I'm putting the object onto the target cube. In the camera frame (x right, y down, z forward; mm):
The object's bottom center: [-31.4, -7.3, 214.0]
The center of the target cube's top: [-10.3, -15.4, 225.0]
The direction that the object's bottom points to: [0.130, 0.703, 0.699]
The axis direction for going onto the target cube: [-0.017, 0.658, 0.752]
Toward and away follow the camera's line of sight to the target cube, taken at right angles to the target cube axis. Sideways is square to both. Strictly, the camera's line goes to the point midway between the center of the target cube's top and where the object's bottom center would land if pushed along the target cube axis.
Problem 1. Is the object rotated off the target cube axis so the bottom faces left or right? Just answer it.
right
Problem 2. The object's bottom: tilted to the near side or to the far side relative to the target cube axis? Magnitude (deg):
5° to the near side
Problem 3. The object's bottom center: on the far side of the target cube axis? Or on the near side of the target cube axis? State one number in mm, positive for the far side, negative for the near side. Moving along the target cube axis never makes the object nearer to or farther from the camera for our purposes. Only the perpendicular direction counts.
-10.7
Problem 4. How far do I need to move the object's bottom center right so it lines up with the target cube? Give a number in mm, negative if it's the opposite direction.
+22.6
